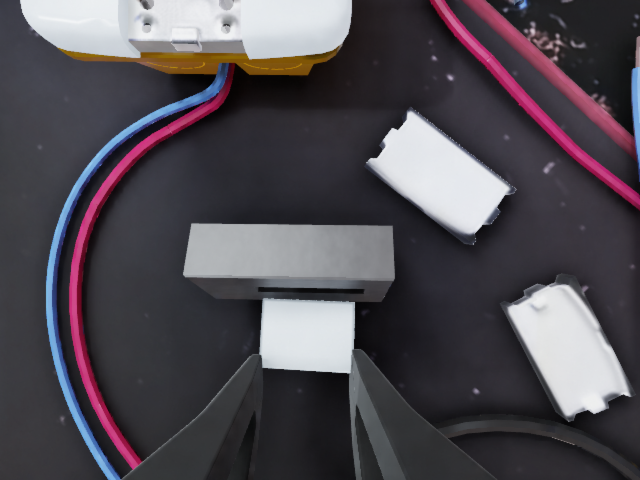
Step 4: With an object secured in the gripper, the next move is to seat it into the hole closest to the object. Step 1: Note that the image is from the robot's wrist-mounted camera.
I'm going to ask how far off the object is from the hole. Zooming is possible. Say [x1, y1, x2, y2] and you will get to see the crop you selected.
[200, 230, 430, 460]
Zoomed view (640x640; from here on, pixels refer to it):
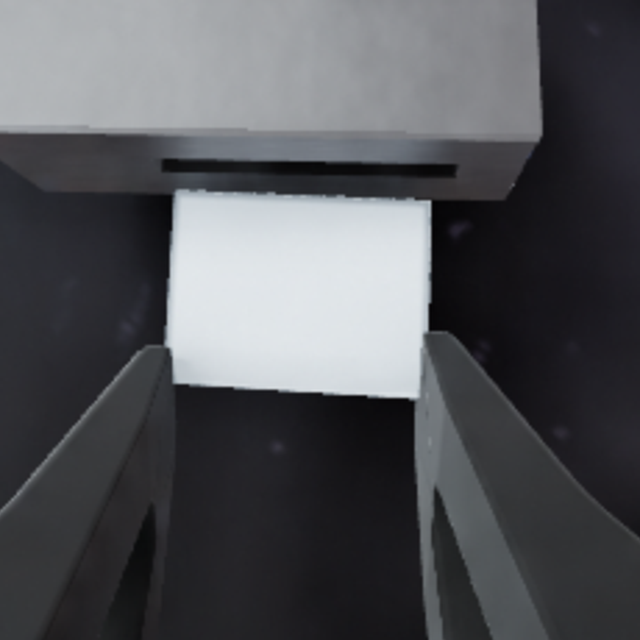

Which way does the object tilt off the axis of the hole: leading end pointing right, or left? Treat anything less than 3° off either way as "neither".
neither

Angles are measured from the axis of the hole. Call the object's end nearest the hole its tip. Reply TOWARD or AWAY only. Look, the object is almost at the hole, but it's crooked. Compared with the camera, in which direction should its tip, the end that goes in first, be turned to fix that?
AWAY

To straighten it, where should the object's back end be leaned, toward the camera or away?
It should be leaned toward the camera.

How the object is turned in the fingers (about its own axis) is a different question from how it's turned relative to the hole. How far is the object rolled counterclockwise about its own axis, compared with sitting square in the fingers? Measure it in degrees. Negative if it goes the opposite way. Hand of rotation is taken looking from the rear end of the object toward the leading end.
8

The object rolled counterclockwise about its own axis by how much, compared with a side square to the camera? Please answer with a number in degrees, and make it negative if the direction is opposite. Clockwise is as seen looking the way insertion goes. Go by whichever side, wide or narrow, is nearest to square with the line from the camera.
8

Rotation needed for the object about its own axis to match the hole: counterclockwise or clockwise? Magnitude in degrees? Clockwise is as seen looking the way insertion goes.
4° clockwise

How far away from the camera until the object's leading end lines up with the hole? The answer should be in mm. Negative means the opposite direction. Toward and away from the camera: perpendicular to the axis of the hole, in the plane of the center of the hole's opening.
-6.0

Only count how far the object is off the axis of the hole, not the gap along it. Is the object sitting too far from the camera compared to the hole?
Yes

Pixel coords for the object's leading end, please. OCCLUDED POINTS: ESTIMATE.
(302, 195)

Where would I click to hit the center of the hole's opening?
(305, 168)

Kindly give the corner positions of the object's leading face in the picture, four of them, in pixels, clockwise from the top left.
(174, 190), (180, 190), (431, 200), (430, 201)

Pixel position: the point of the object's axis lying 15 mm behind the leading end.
(296, 339)

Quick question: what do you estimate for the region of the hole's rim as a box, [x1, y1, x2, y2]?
[150, 158, 459, 177]

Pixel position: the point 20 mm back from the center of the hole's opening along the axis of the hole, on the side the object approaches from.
(297, 373)

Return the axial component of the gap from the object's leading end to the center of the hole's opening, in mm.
1.6

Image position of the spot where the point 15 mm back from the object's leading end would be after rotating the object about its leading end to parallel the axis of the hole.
(296, 341)

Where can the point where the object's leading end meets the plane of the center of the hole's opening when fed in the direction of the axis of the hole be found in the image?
(303, 181)
